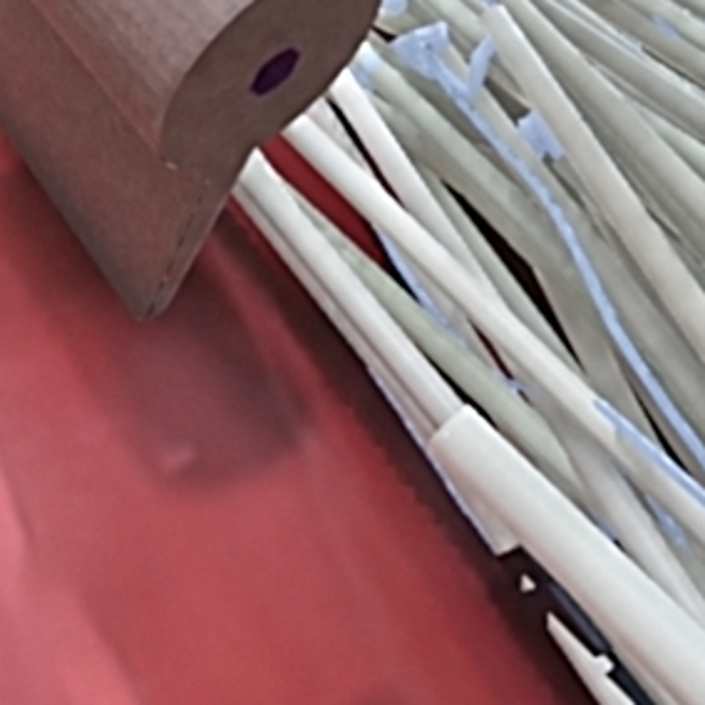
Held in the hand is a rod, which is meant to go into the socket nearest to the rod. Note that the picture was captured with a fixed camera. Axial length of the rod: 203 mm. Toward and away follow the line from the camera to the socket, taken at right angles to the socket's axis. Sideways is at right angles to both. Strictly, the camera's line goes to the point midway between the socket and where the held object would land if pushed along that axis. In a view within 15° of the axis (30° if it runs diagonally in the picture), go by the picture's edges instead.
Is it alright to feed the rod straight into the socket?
Not yet. Tilt the rod's tail end 5° left and 4° away from the camera, pivoting on its leading end. Shift the rod 10 mm right. Then push it straight in.
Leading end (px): (446, 425)
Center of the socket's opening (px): (275, 72)
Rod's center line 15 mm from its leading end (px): (607, 584)
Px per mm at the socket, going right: 9.9
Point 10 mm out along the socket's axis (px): (340, 139)
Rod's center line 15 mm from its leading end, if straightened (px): (591, 593)
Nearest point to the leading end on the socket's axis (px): (544, 349)
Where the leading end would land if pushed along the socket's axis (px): (201, 139)
